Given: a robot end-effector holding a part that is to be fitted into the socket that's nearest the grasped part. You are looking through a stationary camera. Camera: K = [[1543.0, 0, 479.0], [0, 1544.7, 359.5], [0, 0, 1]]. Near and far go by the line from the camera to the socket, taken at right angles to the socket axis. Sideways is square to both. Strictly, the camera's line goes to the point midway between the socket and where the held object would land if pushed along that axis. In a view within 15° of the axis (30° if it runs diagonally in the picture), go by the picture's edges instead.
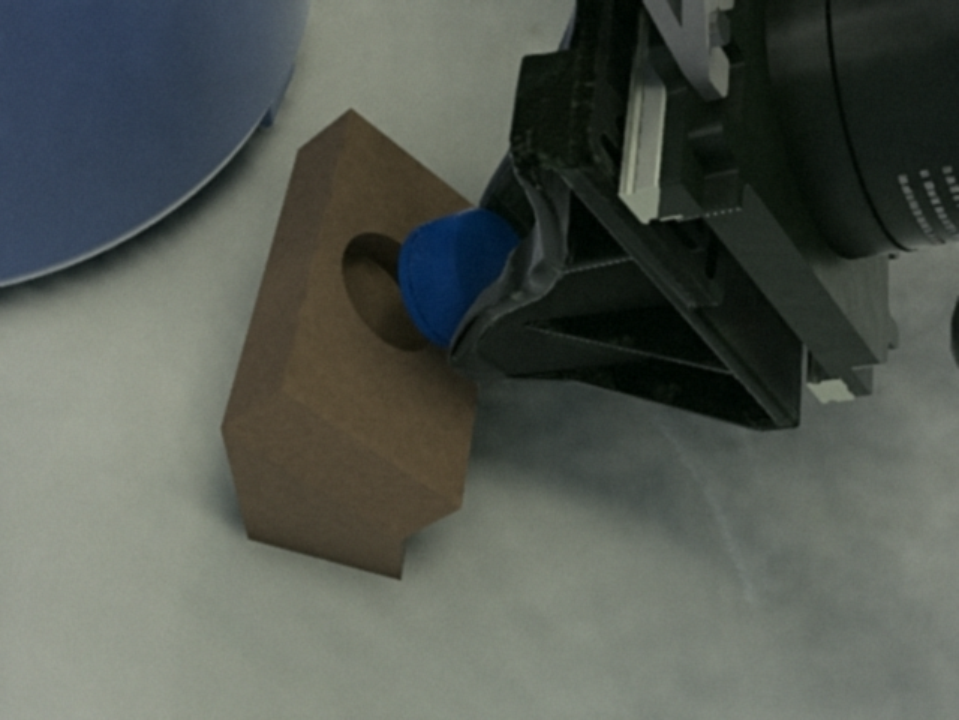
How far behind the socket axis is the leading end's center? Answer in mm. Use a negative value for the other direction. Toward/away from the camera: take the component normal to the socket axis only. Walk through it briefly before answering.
Leading end at (442, 286), socket at (392, 291)
Gap along the axis ≈ 8.9 mm
Pushed straight in, it lands at (416, 303)
Its miss has a component of 12.9 px away from the viewer
Scale that way ≈ 2.65 px/mm
Offset = 12.9 / 2.65 = 4.9 mm
Answer: 4.9

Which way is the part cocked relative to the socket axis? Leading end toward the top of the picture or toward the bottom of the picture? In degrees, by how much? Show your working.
Leading end at (442, 286)
10 mm back along its center line: (475, 275)
If it were straight, that would be at (472, 266)
The difference has a component of 9.5 px toward the bottom of the picture
At about 4.49 px/mm, that's 9.5 / 4.49 = 2.1 mm
Its tail end leans asin(2.1 / 10) = 12° that way, so its leading end points toward the top of the picture
Answer: Up, 12°

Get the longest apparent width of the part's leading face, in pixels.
128 px

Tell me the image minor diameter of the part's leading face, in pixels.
79 px

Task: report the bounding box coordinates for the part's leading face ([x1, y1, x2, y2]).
[398, 223, 483, 348]

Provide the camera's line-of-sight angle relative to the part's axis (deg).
52°

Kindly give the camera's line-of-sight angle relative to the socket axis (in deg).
52°

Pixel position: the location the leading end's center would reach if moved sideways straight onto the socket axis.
(419, 273)
